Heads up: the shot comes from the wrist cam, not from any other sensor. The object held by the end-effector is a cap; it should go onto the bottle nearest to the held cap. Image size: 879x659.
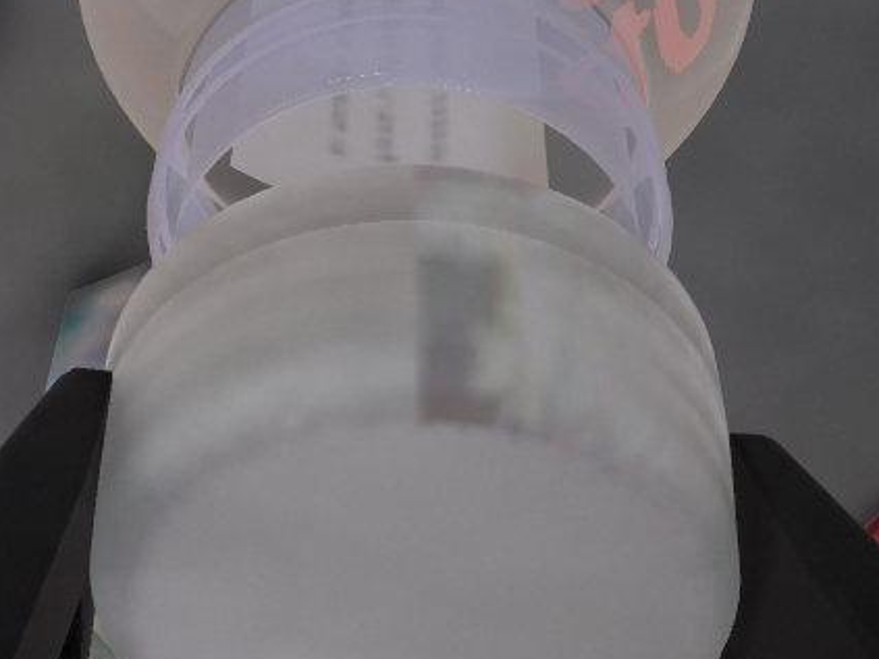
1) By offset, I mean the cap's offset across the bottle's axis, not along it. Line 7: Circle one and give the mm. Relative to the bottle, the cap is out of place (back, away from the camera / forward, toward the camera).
Back, away from the camera, 7.4 mm
